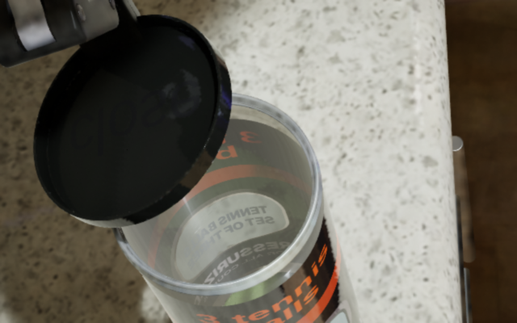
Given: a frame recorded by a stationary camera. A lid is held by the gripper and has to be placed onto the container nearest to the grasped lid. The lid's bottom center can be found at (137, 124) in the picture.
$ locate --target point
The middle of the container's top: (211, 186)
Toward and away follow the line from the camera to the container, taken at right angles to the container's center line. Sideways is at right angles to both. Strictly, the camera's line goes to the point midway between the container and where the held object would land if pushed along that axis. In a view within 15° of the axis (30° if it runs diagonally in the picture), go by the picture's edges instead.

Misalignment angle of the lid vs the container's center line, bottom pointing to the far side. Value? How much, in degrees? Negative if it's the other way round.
-10
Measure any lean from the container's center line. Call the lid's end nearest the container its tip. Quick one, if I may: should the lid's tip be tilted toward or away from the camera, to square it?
Away
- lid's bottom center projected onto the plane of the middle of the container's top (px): (150, 149)
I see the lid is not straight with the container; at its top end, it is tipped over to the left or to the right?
It is tipped to the left.
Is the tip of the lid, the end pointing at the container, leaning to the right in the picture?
Yes
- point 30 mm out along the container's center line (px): (194, 150)
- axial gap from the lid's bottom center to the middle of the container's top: 20.9 mm
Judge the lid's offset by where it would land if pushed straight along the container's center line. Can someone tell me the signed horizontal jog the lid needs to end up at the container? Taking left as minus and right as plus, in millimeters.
+13.4 mm
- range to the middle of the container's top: 53.2 cm
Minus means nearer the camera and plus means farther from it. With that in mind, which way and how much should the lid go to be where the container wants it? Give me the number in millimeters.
-24.0 mm
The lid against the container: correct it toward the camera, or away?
toward the camera
